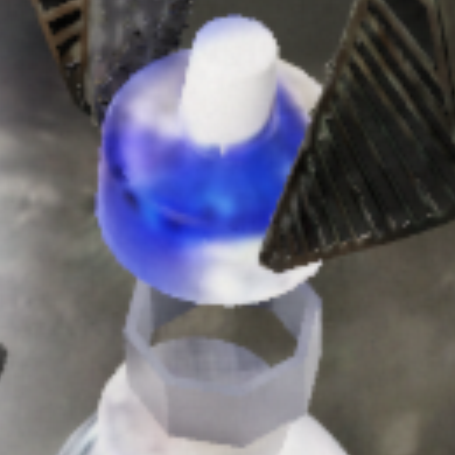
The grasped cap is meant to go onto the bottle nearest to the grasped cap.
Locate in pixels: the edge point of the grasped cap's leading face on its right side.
[339, 216]
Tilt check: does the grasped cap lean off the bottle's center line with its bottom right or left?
Left
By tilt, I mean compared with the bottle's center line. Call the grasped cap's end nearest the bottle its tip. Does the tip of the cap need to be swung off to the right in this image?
Yes.
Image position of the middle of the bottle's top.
[221, 315]
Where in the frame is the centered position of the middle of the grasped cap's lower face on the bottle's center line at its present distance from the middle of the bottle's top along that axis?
[219, 247]
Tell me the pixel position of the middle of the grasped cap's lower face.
[217, 214]
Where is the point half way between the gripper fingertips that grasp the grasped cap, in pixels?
[214, 198]
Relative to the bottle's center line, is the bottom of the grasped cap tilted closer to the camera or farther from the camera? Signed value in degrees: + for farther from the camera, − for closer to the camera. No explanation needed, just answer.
-5
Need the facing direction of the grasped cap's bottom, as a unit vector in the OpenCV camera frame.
[-0.09, 0.63, 0.77]
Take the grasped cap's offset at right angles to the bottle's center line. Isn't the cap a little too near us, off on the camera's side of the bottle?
No
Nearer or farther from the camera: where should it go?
nearer
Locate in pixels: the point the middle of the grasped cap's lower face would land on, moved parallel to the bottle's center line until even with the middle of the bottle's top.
[220, 282]
